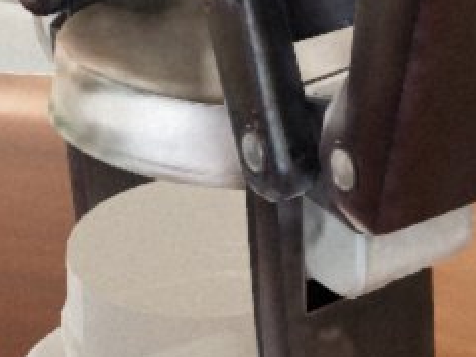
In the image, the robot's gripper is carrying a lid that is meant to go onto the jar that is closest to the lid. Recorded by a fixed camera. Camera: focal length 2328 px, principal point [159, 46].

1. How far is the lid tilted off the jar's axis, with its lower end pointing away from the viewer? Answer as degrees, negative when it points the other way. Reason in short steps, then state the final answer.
If it were straight, the lid would be seen about 62° from end-on
It's seen about 68° from end-on
Its top leans 68 - 62 = 6° away from the viewer, so its lower end points toward the viewer
So: -6

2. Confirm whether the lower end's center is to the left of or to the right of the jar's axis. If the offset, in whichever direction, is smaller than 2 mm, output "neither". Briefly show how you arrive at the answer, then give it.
Lower end at [226, 121], jar at [207, 240]
Gap along the axis ≈ 15.0 mm
Pushed straight on, it lands at [230, 224]
Its miss has a component of 23.6 px to the right
Scale that way ≈ 7.77 px/mm
Offset = 23.6 / 7.77 = 3.0 mm
So: Right

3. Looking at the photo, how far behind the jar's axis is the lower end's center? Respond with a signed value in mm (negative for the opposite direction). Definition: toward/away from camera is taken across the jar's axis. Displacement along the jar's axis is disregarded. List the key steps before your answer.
Lower end at [226, 121], jar at [207, 240]
Gap along the axis ≈ 15.0 mm
Pushed straight on, it lands at [230, 224]
Its miss has a component of 15.5 px away from the viewer
Scale that way ≈ 3.97 px/mm
Offset = 15.5 / 3.97 = 3.9 mm
So: 3.9

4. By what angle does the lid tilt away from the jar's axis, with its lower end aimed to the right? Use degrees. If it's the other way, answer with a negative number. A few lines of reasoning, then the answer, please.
Lower end at [226, 121]
10 mm back along its center line: [232, 47]
If it were straight, that would be at [224, 50]
The difference has a component of 8.4 px to the right
At about 8.01 px/mm, that's 8.4 / 8.01 = 1.0 mm
Its top leans asin(1.0 / 10) = 6° that way, so its lower end points to the left
So: -6

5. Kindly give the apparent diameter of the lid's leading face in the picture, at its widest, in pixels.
359 px

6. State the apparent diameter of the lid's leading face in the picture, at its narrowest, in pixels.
131 px

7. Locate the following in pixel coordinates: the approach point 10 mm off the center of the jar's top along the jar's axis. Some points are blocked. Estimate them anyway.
[204, 172]

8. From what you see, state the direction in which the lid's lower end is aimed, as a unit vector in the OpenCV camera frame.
[-0.06, 0.94, 0.34]
